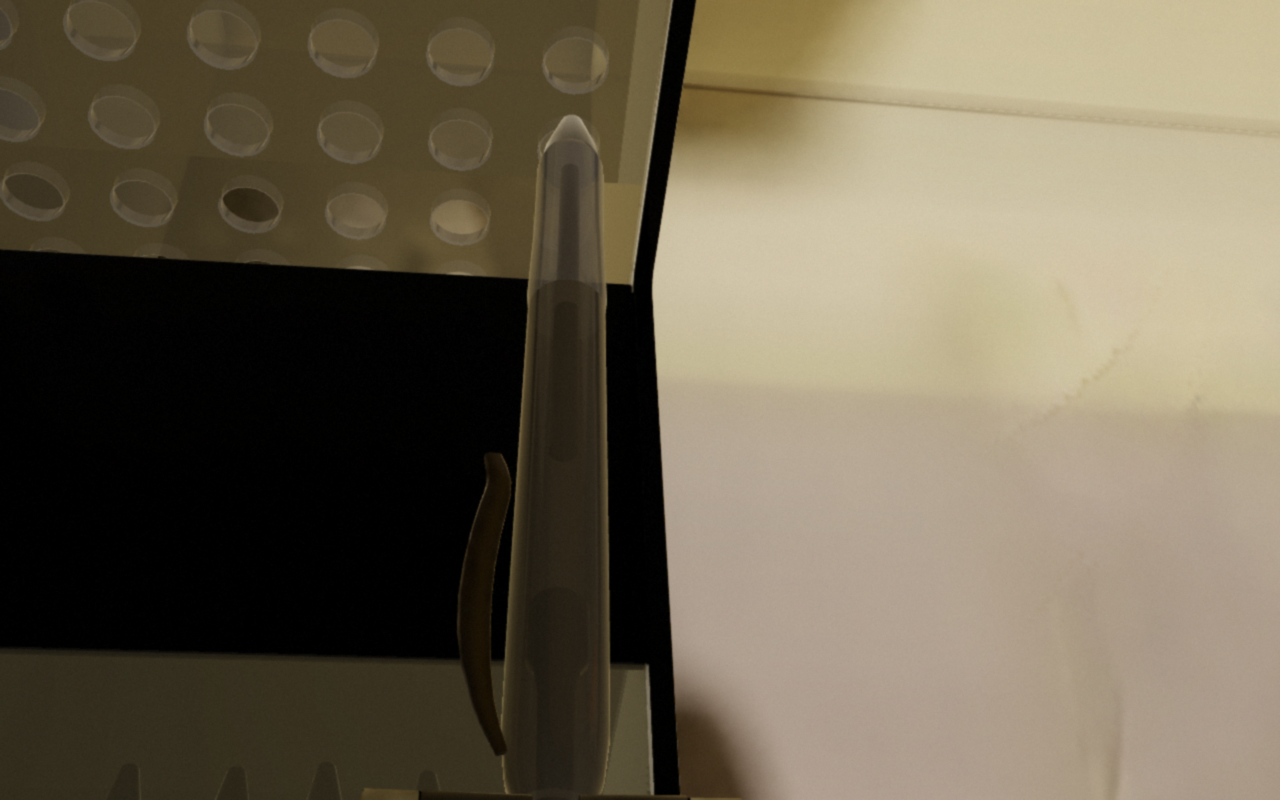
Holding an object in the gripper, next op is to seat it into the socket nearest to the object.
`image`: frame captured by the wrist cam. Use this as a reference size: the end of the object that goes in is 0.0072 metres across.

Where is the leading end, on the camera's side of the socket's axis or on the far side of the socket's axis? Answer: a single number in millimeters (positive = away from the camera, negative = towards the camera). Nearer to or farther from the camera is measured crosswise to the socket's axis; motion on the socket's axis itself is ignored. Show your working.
Leading end at [571, 121], socket at [575, 66]
Gap along the axis ≈ 16.2 mm
Pushed straight in, it lands at [572, 65]
Its miss has a component of 0.5 px towards the camera
Scale that way ≈ 4.75 px/mm
Offset = 0.5 / 4.75 = 0.1 mm
Final answer: -0.1

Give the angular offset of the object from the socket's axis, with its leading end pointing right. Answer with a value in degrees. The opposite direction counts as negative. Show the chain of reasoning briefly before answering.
Leading end at [571, 121]
50 mm back along its center line: [567, 290]
If it were straight, that would be at [568, 336]
The difference has a component of 1.9 px left
At about 7.05 px/mm, that's 1.9 / 7.05 = 0.3 mm
Its tail end leans asin(0.3 / 50) = 0° that way
Final answer: 0

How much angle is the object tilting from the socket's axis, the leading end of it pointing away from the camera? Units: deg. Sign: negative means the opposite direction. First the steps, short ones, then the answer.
If it were straight, the object would be seen about 37° from end-on
It's seen about 27° from end-on
Its tail end leans 37 - 27 = 10° towards the camera, so its leading end points away from the camera
Final answer: 10

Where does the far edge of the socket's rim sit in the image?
[575, 91]

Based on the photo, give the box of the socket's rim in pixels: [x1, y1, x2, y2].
[545, 39, 606, 91]

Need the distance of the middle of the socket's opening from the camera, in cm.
23.3 cm

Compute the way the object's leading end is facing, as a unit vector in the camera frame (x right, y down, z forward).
[-0.03, -0.64, 0.77]

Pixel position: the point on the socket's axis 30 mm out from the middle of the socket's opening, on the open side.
[574, 175]

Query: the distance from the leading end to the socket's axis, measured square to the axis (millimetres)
0.6
